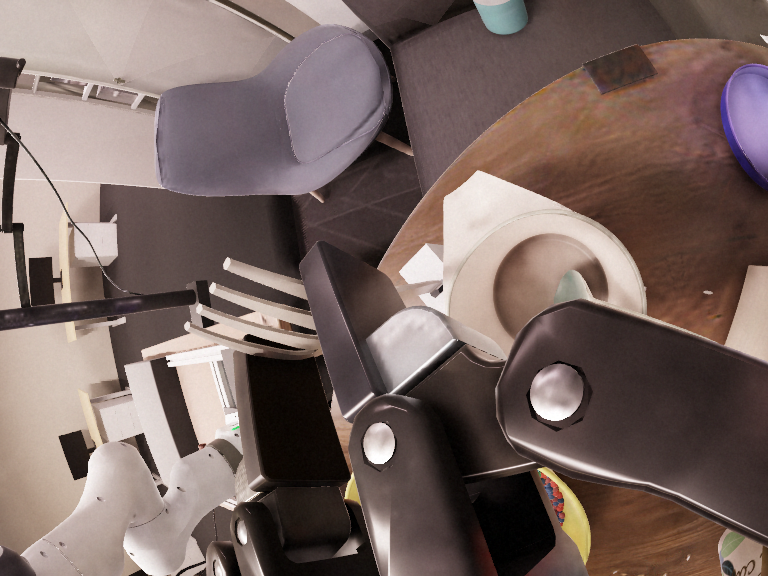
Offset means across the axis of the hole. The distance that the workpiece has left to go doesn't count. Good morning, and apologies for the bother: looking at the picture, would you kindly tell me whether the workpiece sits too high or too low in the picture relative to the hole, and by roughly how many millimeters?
Too high, by 2 mm

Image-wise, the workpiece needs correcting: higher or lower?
Lower

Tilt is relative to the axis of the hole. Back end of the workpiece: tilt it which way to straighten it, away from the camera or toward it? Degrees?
Away from the camera, 8°

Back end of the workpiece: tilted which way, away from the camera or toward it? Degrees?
Toward the camera, 8°

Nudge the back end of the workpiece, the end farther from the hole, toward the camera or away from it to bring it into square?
Away from it
